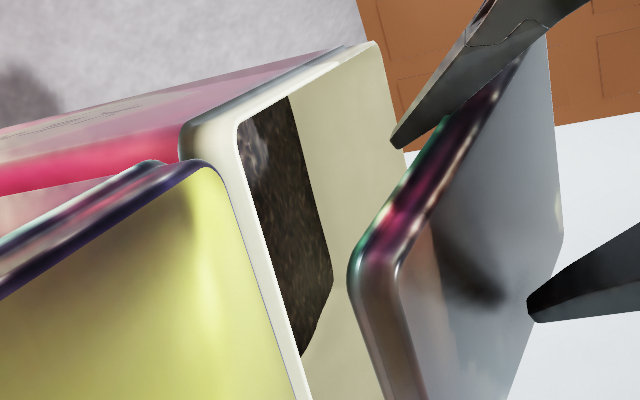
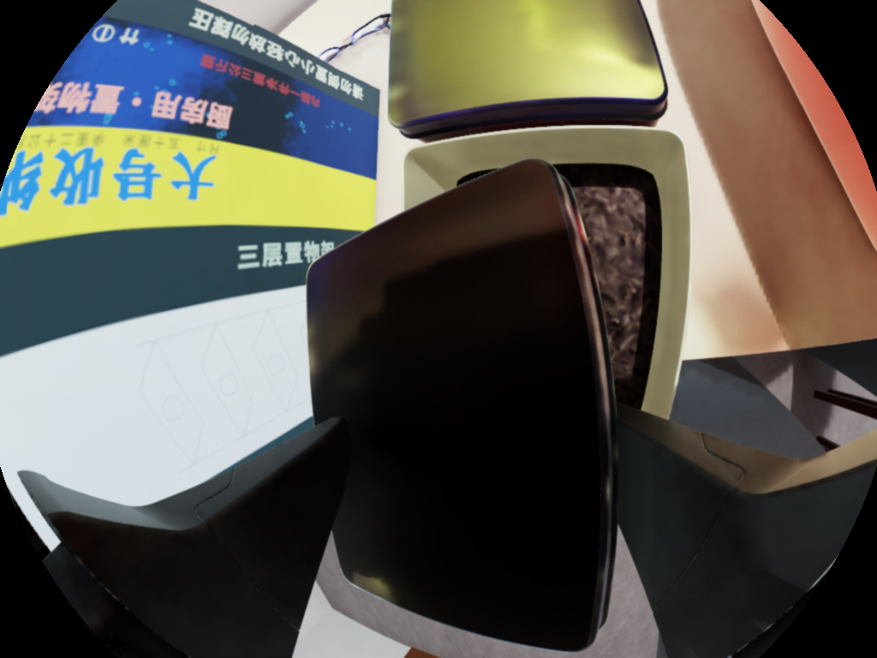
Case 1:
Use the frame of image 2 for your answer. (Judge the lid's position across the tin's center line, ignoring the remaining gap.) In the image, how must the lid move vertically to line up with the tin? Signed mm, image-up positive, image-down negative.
+25.5 mm
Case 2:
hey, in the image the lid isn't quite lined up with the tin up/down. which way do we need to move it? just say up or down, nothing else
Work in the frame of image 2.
up
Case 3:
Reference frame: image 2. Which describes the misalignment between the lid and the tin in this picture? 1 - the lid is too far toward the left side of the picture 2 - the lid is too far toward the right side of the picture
1
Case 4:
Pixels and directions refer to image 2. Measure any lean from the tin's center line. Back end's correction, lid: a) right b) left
a
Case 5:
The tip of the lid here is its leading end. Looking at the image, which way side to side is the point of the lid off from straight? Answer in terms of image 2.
Right
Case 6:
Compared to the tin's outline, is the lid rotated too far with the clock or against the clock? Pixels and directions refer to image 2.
against
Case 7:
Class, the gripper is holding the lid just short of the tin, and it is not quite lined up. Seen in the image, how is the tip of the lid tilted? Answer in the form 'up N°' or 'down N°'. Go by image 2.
down 15°
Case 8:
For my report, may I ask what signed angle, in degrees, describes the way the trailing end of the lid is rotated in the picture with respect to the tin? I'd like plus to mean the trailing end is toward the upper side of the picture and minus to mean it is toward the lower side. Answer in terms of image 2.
+15°
